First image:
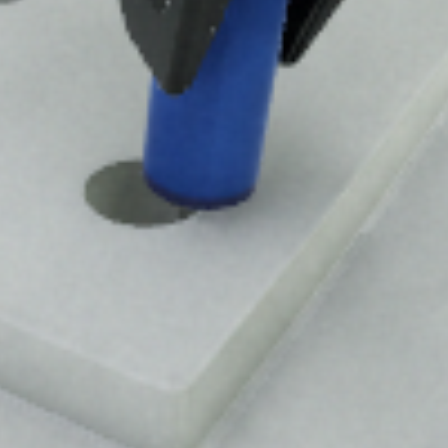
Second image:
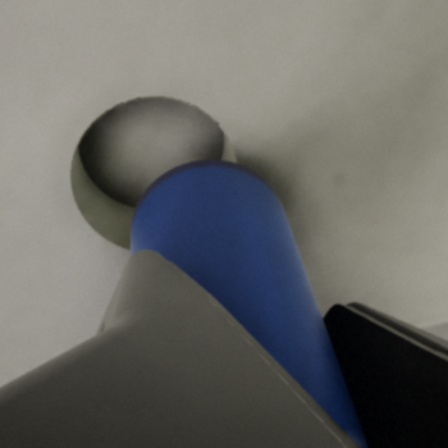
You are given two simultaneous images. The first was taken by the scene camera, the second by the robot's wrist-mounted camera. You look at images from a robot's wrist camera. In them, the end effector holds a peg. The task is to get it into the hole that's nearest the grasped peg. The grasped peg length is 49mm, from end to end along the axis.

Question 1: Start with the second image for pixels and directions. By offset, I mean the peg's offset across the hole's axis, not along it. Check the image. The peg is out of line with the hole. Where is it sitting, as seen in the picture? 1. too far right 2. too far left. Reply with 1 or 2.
1

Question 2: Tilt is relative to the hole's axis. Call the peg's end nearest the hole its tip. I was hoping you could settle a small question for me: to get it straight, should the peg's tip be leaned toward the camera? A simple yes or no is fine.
No

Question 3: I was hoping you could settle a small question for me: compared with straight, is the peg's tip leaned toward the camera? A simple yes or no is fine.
Yes

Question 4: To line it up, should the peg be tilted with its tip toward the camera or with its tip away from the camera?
Tilt it 5° with its tip away from the camera.

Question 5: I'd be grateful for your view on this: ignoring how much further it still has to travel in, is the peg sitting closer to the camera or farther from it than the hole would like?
farther
